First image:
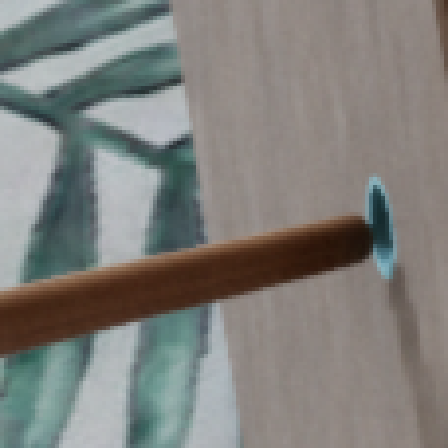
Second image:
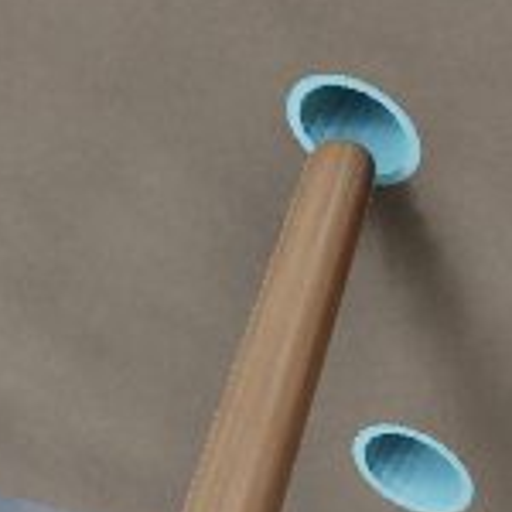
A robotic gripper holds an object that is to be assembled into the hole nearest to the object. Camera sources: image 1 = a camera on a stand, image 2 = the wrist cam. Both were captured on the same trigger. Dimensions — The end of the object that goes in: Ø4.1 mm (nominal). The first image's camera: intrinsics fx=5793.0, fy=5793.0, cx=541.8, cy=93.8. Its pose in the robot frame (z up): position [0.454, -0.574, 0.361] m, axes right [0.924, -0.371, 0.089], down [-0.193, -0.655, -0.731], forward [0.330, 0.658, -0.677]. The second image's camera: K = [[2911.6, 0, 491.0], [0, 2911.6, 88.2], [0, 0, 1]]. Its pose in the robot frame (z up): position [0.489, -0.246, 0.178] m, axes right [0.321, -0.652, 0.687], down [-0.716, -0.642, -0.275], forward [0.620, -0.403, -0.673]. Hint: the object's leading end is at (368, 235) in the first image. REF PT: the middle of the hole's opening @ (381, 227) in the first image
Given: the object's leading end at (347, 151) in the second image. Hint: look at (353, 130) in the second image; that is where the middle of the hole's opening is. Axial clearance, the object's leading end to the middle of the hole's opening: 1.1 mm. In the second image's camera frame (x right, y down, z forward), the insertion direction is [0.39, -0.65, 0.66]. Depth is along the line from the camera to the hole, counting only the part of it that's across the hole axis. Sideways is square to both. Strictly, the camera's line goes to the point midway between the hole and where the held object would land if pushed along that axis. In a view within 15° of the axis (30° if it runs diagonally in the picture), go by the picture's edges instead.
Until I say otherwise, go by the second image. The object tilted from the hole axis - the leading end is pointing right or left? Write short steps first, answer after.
Leading end at (347, 151)
10 mm back along its center line: (297, 307)
If it were straight, that would be at (261, 286)
The difference has a component of 41.9 px right
At about 20.48 px/mm, that's 41.9 / 20.48 = 2.0 mm
Its back end leans asin(2.0 / 10) = 12° that way, so its leading end points left
Final answer: Left
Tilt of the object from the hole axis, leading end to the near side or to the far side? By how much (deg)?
Near side, 1°
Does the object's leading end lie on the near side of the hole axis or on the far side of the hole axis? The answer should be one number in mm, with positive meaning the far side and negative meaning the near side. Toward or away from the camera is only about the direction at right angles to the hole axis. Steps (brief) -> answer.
The second image: leading end at (347, 151), hole at (353, 130)
The first image: leading end at (368, 235), hole at (381, 227)
Let g be the gap along the axis, d the offset away from the second image's camera, and s the offset to the right in the second image
s ≈ 0.3 mm
In the second image it looks 1.1 mm out along the axis: 0.78 g + 0.63 d = 1.1
In the first image it looks 0.5 mm across the axis (down is positive): 0.93 d + 0.36 s = 0.5
Solving: g = 1.1 mm, d = 0.4 mm
Final answer: 0.4
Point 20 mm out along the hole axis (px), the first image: (108, 264)
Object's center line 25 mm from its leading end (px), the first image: (48, 311)
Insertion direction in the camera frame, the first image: [0.96, -0.12, 0.26]
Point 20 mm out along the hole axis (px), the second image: (174, 411)
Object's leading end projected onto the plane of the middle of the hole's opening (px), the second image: (356, 137)
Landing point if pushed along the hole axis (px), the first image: (382, 233)
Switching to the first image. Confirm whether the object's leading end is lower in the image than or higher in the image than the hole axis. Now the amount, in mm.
Lower, 0.5 mm
